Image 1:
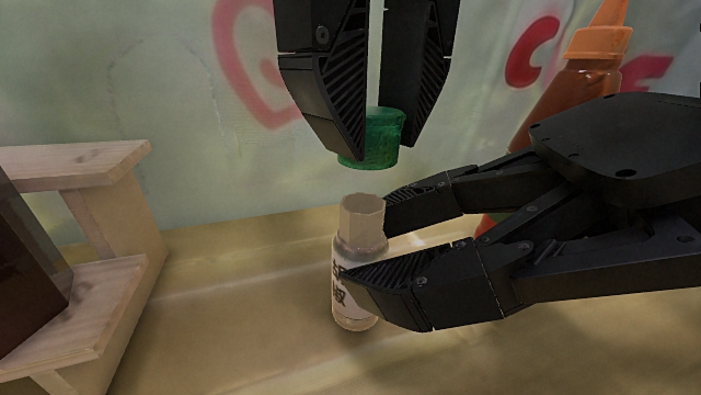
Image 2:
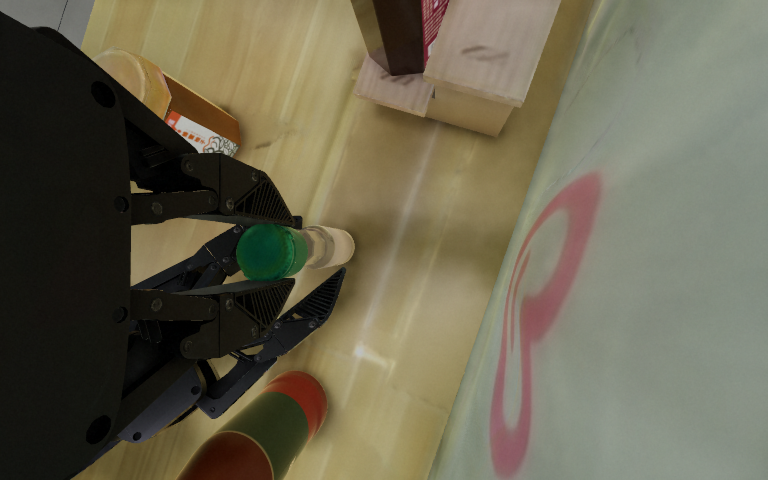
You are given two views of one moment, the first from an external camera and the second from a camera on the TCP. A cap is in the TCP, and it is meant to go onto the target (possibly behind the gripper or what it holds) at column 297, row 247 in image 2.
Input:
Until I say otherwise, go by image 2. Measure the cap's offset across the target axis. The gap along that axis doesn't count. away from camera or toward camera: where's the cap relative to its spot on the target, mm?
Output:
toward camera, 2 mm
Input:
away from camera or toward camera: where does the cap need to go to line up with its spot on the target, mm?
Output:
away from camera, 2 mm
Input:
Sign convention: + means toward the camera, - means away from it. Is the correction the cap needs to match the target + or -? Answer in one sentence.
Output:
The correction is -.
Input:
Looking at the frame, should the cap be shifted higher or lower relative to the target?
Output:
Higher
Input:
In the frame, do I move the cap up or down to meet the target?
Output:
up
